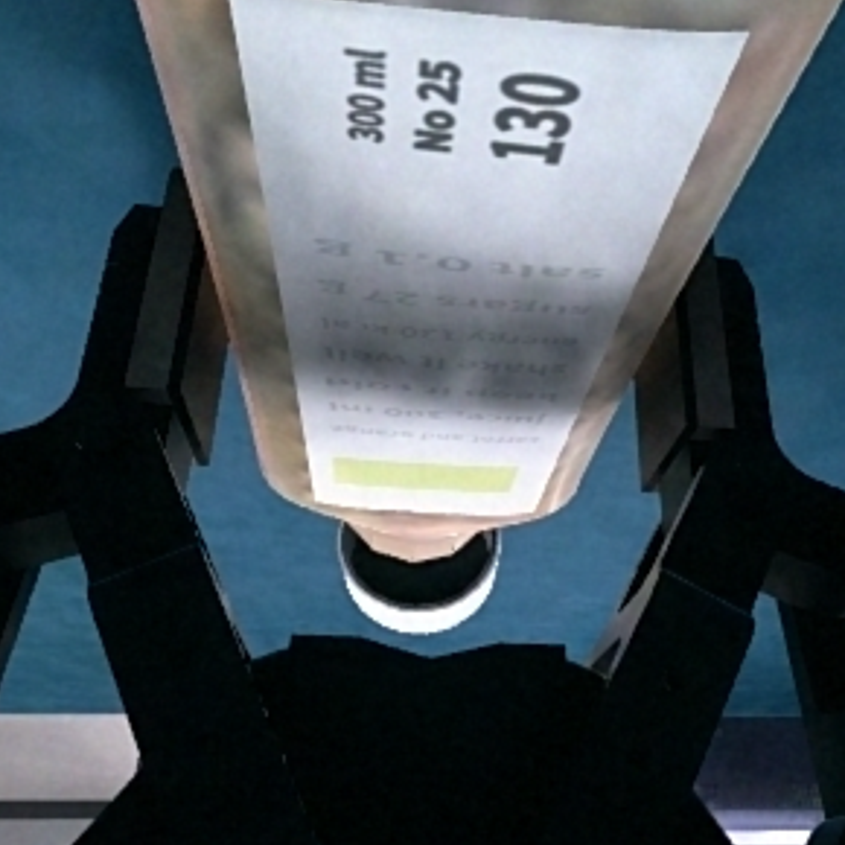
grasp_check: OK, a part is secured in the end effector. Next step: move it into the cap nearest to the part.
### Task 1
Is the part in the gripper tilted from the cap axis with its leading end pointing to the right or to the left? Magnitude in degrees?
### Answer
4° left

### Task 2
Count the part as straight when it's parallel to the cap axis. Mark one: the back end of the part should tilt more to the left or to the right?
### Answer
left

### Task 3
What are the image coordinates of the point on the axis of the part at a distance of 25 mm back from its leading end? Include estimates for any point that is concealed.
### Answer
(421, 445)

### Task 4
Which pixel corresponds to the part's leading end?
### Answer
(416, 489)

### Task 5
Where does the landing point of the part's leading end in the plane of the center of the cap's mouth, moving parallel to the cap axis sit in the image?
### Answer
(418, 530)

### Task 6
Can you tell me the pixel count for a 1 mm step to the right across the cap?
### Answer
3.9

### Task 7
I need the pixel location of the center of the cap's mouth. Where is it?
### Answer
(419, 536)

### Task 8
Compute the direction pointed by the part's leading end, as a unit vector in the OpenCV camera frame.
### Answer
[-0.13, 0.40, 0.91]

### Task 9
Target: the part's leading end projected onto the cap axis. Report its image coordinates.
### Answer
(416, 495)

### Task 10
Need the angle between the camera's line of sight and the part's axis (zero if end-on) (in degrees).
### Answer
22

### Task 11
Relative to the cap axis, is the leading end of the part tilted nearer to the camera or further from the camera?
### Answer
further

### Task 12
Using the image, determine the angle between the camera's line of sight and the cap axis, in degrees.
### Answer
27

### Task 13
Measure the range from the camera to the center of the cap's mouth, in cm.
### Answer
23.3 cm
